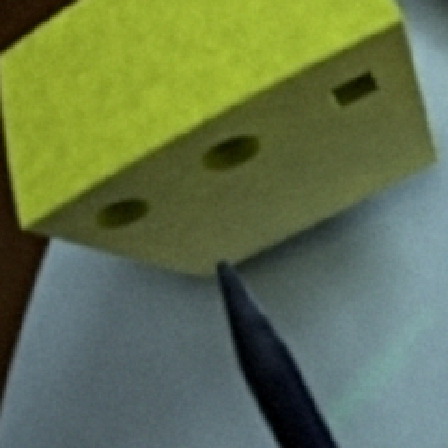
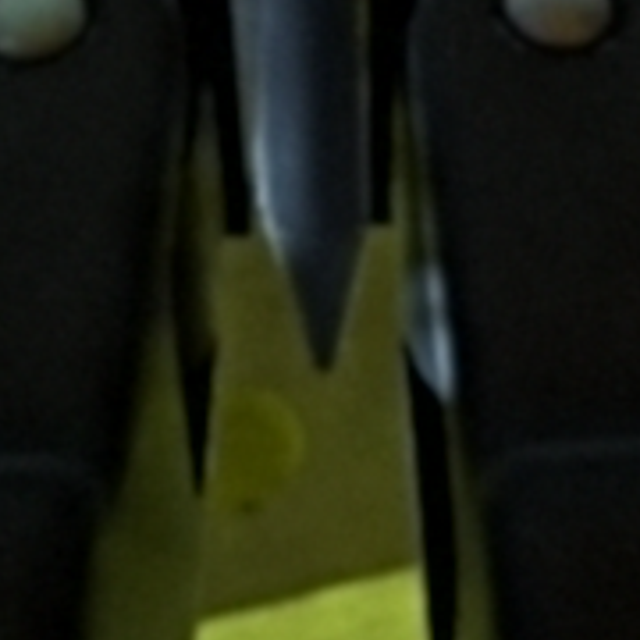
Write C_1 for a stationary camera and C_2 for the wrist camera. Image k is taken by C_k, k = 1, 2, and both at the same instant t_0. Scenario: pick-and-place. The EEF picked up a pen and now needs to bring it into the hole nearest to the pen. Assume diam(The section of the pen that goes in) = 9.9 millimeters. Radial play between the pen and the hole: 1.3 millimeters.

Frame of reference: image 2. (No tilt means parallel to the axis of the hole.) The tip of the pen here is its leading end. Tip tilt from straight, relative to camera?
14° toward the camera.

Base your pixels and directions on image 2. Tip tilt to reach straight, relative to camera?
14° away from the camera.

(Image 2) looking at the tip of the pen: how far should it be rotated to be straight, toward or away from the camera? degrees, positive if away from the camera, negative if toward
+14°

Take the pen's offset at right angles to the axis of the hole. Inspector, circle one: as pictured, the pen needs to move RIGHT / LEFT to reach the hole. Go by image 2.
Left

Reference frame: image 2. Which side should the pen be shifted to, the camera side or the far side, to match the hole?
The far side, 2.2 mm.

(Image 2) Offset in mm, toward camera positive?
2.2 mm
